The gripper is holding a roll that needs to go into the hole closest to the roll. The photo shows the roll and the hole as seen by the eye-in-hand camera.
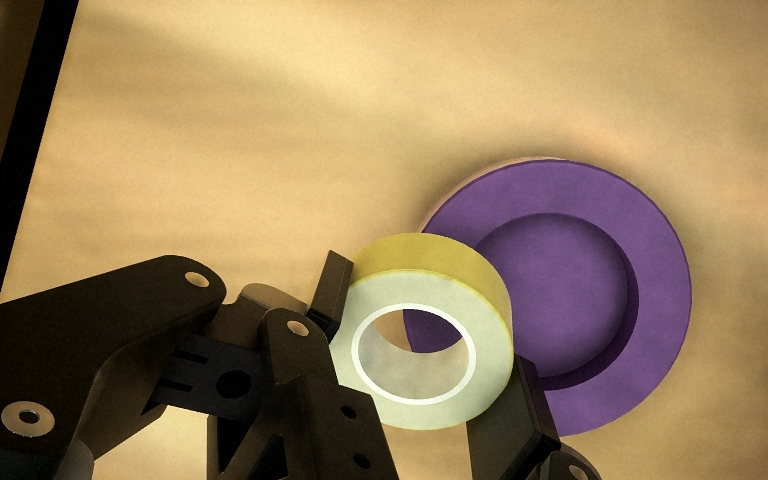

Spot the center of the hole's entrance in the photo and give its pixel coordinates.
(545, 303)
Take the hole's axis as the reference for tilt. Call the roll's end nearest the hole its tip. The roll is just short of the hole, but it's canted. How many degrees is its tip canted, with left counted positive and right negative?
-4.6°
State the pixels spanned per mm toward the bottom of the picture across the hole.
3.5
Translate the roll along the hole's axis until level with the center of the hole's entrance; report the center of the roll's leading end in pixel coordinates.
(420, 292)
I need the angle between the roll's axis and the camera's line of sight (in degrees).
33.9
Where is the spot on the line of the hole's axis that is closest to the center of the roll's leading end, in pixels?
(560, 324)
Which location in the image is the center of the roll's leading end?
(420, 311)
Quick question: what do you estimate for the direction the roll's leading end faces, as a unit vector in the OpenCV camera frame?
[0.14, -0.46, 0.88]
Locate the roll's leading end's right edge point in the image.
(511, 317)
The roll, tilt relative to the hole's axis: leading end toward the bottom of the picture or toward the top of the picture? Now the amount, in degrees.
18.5° up
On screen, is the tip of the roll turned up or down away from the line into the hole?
up
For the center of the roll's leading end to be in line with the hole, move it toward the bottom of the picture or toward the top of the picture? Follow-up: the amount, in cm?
0.27 cm down
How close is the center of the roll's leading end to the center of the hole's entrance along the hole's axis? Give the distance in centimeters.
2.09 cm
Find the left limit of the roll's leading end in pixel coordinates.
(332, 306)
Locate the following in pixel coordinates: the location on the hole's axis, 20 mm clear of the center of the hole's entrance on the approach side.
(559, 323)
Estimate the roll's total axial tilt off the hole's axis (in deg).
19.2
